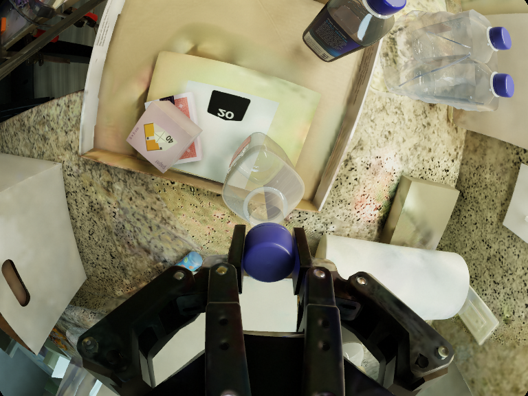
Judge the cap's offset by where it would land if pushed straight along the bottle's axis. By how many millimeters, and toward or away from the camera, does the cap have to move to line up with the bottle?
5 mm toward the camera.
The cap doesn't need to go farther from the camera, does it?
No, it doesn't.
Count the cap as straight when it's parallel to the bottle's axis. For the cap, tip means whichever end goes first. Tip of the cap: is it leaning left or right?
Right.
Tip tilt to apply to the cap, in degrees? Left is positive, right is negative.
+3.6°
